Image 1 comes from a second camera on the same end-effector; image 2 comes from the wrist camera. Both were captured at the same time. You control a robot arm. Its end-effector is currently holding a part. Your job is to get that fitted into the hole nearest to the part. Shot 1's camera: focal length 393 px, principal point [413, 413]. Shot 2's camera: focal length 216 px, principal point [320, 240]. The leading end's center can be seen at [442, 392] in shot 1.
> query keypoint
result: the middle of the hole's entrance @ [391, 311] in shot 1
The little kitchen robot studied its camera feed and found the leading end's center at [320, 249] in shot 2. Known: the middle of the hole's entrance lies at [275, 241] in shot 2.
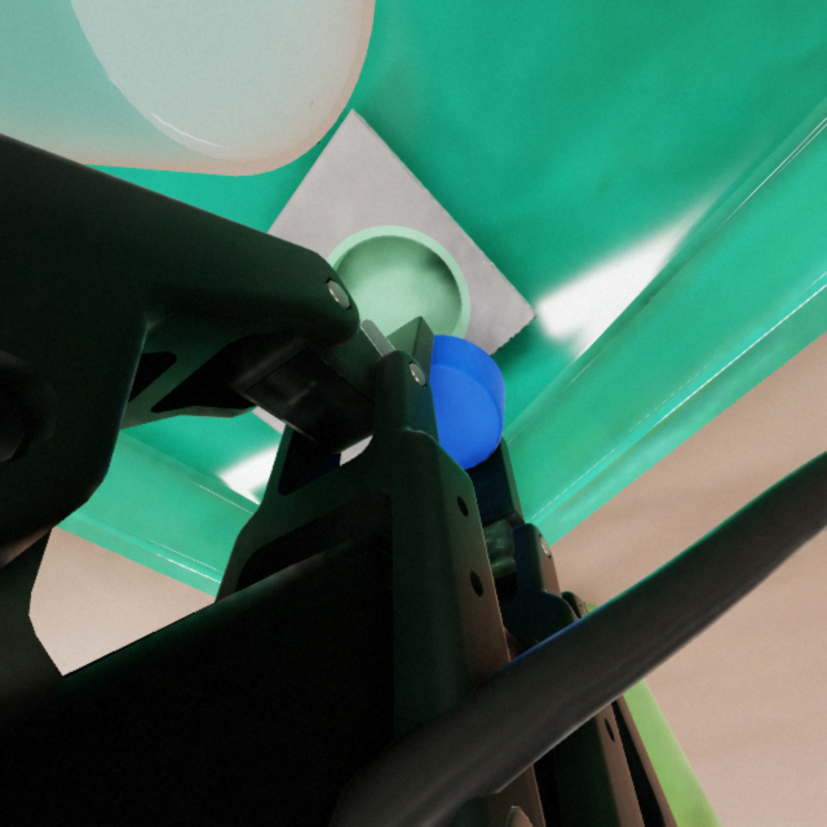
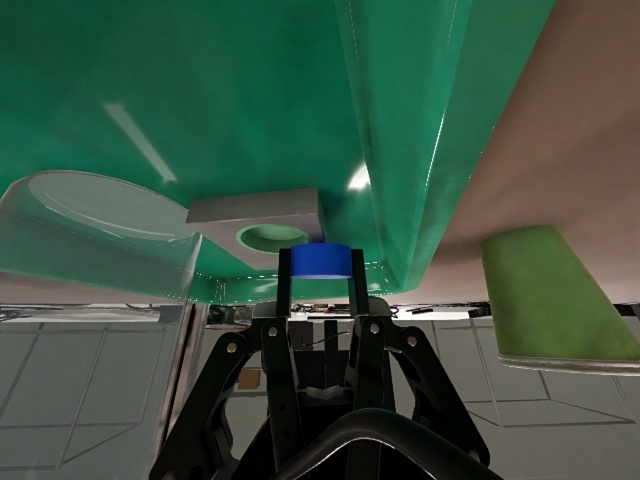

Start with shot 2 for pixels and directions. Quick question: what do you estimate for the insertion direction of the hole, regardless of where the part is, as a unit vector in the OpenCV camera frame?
[-0.01, -0.91, 0.40]
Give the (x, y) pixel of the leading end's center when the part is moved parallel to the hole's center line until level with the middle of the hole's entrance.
[320, 242]
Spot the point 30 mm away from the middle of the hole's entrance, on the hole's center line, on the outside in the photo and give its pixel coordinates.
[271, 289]
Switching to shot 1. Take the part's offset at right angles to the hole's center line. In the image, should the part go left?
Yes
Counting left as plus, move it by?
19.7 mm
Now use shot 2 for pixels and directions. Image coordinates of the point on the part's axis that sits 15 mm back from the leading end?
[320, 273]
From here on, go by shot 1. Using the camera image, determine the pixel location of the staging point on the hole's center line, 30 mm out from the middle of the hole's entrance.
[375, 346]
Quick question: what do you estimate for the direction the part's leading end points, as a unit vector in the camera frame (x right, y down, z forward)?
[0.22, -0.56, 0.80]
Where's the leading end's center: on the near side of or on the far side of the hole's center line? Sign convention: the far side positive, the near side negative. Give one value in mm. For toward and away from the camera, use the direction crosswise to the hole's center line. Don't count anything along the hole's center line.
20.3
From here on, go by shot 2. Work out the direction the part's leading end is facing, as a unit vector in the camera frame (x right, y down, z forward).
[0.00, -0.97, 0.23]
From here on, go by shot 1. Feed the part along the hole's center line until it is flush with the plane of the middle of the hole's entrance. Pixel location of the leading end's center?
[443, 385]
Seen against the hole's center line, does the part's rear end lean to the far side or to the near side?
Far side
